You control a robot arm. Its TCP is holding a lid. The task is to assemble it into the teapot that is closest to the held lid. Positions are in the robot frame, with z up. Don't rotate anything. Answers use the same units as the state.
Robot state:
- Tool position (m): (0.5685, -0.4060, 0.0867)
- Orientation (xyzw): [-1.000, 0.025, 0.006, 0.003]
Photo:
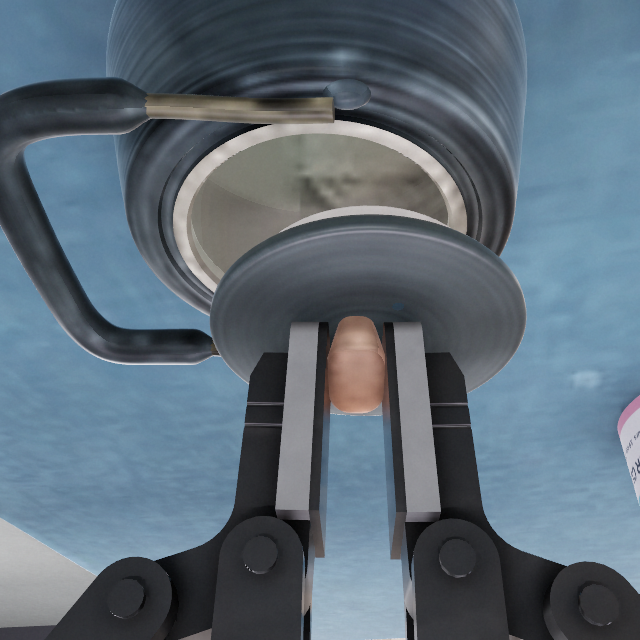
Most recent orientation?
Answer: [-1.000, 0.025, 0.006, 0.003]

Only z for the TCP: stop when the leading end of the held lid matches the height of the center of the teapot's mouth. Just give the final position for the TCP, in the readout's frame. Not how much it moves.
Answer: (0.5685, -0.4060, 0.0800)
